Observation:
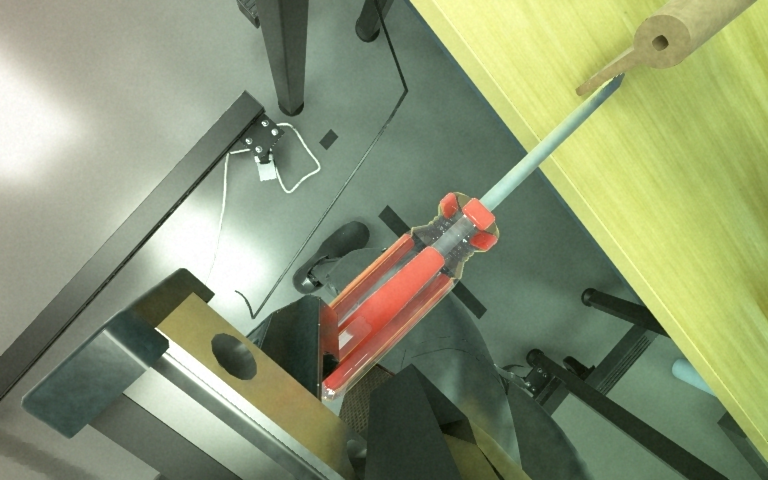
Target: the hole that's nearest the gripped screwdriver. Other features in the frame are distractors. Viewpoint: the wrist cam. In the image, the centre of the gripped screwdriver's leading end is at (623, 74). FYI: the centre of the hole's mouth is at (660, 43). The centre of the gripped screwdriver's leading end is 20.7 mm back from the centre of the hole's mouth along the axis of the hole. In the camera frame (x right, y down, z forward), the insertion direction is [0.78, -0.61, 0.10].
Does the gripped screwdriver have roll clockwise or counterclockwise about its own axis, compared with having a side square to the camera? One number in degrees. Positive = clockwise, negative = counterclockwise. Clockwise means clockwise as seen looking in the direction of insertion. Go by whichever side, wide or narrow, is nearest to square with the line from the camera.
+18

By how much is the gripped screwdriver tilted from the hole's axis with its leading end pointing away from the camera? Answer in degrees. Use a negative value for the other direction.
+1

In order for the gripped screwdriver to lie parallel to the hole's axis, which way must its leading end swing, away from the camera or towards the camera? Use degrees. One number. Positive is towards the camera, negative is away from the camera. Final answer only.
+1

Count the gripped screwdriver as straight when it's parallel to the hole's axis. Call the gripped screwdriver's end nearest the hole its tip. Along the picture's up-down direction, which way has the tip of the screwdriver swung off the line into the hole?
Upward

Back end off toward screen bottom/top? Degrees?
Toward screen bottom, 5°

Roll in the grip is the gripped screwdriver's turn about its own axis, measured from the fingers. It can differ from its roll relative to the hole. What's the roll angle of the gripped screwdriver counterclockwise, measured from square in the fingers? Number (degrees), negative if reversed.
+5

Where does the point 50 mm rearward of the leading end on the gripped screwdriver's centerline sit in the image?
(534, 158)

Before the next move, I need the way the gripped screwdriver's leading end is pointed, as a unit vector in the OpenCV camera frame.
[0.73, -0.67, 0.12]

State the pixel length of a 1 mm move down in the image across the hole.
2.6

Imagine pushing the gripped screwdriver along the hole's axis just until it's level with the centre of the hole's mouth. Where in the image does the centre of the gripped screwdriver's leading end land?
(661, 43)

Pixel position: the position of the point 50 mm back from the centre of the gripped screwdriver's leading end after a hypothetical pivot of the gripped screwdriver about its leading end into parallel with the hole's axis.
(525, 151)

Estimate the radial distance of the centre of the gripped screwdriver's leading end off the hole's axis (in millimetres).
0.5 mm
